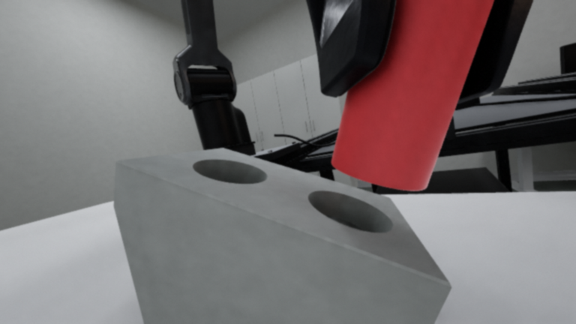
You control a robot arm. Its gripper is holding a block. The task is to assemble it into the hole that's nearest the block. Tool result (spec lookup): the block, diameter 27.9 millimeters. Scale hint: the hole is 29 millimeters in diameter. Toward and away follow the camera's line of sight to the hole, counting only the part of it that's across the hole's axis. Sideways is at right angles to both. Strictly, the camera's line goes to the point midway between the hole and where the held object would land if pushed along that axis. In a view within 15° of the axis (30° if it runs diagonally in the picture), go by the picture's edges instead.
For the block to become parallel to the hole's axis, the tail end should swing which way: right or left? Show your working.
Leading end at [374, 173]
30 mm back along its center line: [403, 73]
If it were straight, that would be at [407, 75]
The difference has a component of 4.8 px left
At about 3.92 px/mm, that's 4.8 / 3.92 = 1.2 mm
Its tail end leans asin(1.2 / 30) = 2° that way, so its leading end points right
Answer: right
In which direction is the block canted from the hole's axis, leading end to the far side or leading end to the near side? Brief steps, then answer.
If it were straight, the block would be seen about 82° from end-on
It's seen about 79° from end-on
Its tail end leans 82 - 79 = 3° to the near side, so its leading end points to the far side
Answer: far side
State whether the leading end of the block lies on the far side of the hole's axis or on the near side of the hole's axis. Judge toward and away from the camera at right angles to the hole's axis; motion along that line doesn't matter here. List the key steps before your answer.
Leading end at [374, 173], hole at [348, 207]
Gap along the axis ≈ 14.5 mm
Pushed straight in, it lands at [360, 214]
Its miss has a component of 1.9 px to the near side
Scale that way ≈ 1.0 px/mm
Offset = 1.9 / 1.0 = 1.9 mm
Answer: near side
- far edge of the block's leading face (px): [375, 166]
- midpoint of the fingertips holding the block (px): [405, 90]
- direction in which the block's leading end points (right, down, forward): [-0.17, 0.96, 0.24]
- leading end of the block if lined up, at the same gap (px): [361, 168]
